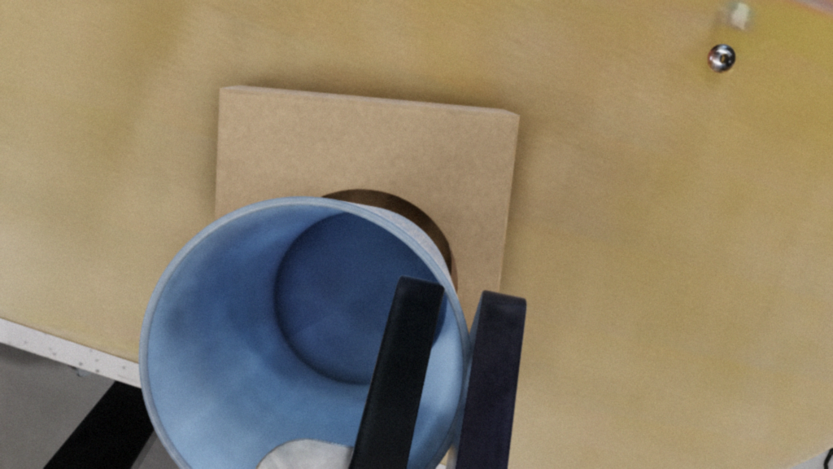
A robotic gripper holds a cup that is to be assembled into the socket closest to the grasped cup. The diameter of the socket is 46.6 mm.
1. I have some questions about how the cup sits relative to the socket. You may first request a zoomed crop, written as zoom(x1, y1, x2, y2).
zoom(230, 79, 620, 469)
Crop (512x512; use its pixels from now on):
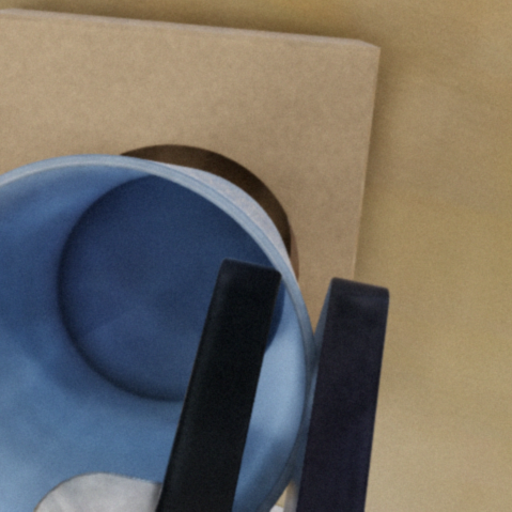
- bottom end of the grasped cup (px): (172, 286)
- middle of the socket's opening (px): (171, 271)
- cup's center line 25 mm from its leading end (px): (150, 311)
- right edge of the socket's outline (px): (298, 281)
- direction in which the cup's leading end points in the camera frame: [0.06, -0.07, 1.00]
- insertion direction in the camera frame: [-0.05, -0.21, 0.98]
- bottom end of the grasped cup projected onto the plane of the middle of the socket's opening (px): (173, 271)
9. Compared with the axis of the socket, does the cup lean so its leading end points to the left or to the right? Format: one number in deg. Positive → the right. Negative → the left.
7
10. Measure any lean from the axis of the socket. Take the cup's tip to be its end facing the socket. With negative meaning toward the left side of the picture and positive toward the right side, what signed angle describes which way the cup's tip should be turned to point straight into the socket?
-7°
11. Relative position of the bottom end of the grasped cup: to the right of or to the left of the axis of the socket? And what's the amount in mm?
0.3 mm right
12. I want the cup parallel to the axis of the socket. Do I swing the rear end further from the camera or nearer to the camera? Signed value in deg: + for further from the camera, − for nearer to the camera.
8
